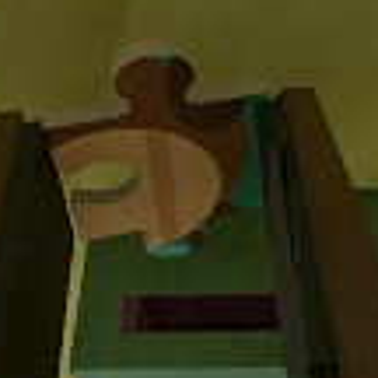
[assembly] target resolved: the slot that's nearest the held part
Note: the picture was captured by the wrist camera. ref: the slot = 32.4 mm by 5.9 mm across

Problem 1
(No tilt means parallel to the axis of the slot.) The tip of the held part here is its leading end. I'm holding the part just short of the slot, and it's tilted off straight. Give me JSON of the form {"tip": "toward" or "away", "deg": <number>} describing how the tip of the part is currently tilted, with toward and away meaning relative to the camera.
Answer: {"tip": "toward", "deg": 4}
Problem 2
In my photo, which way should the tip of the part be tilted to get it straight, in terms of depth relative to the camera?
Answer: Away from the camera
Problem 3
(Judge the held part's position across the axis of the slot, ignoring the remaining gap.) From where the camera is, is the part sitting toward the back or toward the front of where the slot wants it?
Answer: back
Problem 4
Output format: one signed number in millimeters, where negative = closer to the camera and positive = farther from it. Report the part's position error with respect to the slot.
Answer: 7
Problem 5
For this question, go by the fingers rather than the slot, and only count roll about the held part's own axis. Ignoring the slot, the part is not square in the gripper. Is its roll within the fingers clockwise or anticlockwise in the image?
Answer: Anticlockwise
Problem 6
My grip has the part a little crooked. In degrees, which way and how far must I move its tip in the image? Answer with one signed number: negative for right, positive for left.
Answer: -4°
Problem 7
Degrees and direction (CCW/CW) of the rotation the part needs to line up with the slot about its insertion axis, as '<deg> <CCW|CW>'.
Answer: 12 CW
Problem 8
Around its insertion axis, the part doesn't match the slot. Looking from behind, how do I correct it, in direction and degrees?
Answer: Clockwise by 12°
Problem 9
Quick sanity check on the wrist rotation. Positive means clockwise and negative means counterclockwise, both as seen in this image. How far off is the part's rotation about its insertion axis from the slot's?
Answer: -12°
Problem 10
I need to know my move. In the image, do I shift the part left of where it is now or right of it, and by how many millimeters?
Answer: Right of it, 6 mm
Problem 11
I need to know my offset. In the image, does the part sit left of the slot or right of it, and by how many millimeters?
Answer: Left of it, 6 mm
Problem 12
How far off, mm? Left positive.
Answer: 6 mm
